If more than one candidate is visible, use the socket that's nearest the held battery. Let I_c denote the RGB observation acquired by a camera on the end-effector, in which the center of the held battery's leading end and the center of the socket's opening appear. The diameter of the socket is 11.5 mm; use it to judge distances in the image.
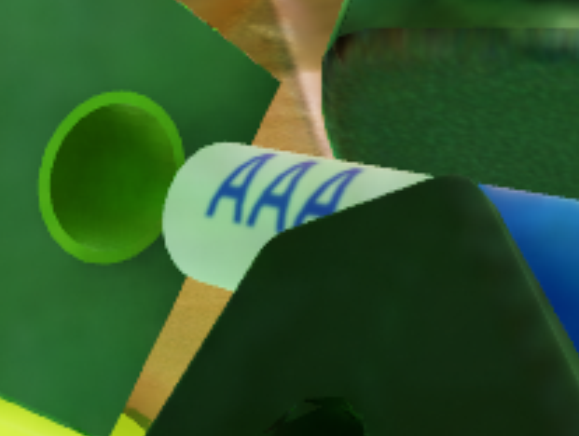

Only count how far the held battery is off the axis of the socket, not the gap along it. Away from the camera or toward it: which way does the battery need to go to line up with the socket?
toward
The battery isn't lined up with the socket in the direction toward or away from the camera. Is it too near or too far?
Too far
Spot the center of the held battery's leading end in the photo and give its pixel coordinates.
[215, 210]
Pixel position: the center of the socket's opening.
[115, 177]
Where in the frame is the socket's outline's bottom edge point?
[95, 251]
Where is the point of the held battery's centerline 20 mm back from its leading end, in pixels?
[414, 256]
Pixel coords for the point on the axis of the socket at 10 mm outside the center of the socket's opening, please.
[193, 194]
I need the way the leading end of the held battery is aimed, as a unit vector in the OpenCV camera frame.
[-0.73, -0.01, 0.69]
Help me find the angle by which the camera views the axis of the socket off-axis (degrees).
35
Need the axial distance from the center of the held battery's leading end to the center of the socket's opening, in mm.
9.7
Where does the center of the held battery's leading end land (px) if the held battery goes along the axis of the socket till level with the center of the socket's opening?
[139, 193]
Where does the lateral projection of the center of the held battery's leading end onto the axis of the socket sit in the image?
[190, 193]
